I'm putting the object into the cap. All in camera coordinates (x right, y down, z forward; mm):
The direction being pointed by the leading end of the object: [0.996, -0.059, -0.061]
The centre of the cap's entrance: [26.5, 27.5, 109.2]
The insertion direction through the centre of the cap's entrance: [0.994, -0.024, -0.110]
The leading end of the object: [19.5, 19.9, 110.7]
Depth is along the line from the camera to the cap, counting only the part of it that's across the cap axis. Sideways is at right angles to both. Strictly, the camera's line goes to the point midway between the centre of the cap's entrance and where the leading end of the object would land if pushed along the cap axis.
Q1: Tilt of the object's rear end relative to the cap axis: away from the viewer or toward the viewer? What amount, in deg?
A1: toward, 2°
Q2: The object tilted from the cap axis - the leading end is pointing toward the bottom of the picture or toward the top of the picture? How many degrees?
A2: up, 3°
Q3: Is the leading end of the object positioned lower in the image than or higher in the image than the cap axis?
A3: higher
